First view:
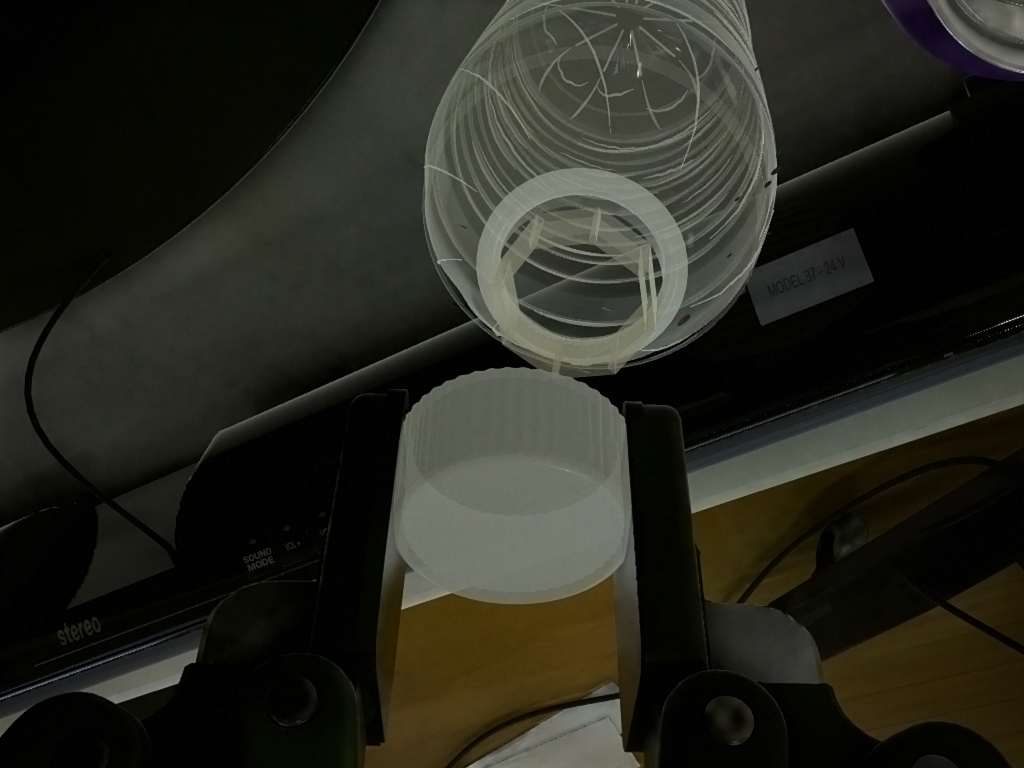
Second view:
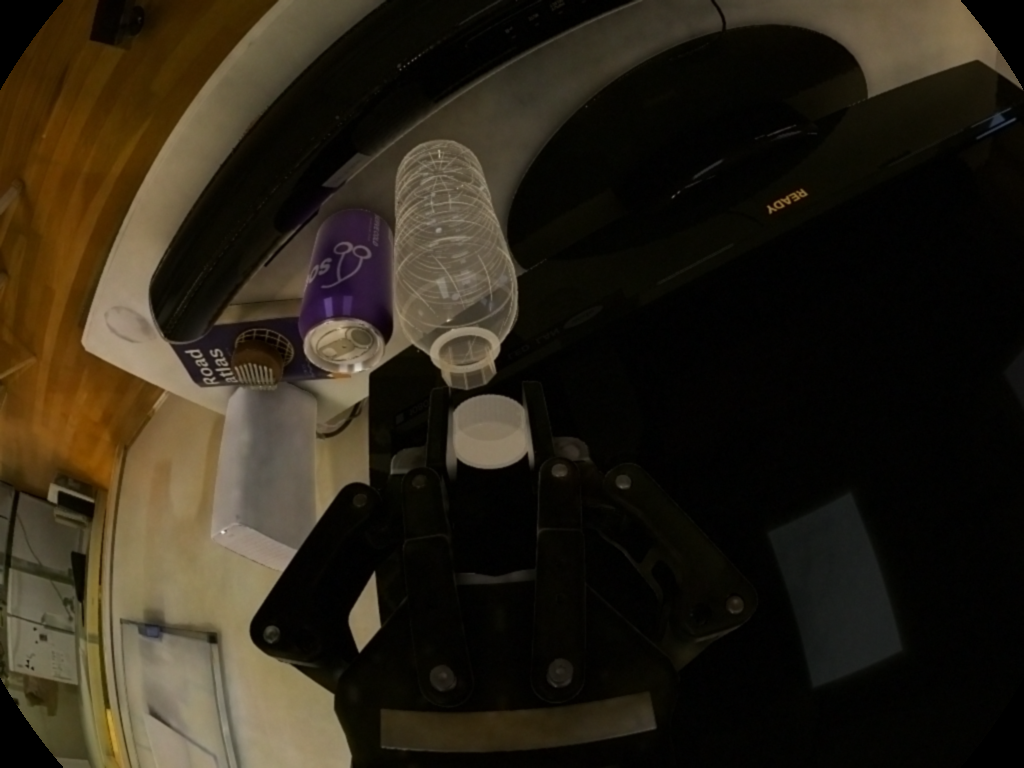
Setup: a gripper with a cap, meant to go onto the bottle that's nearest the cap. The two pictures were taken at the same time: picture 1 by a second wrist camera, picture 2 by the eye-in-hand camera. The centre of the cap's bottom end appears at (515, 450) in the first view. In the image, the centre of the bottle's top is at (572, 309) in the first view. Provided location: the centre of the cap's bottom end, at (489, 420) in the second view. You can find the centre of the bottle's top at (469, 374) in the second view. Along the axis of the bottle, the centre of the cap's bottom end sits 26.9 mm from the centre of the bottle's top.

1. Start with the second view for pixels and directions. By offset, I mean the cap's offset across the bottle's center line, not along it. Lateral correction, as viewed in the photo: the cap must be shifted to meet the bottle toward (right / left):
Left

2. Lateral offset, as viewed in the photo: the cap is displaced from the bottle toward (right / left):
Right

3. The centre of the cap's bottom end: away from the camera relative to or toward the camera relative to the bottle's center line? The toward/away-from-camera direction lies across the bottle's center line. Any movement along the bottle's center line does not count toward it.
Toward

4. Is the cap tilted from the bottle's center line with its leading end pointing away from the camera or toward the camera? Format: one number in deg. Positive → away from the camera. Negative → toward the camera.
14

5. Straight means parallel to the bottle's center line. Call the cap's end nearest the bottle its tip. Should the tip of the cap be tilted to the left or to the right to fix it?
The tip should be tilted to the left.

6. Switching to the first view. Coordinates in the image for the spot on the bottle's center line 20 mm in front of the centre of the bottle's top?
(558, 380)

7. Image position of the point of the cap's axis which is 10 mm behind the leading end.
(513, 514)

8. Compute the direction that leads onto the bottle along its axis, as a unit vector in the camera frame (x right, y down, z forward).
[0.13, -0.51, 0.85]

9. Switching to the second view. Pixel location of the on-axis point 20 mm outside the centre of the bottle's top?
(476, 414)

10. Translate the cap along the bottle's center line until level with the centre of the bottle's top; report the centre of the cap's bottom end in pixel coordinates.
(478, 364)

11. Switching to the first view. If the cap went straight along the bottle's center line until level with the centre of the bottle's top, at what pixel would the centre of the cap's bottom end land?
(539, 347)

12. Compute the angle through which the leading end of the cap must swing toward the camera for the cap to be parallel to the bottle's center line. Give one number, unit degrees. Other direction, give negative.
-13

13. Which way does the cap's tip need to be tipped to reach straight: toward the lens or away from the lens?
Away from the lens, by 13°.
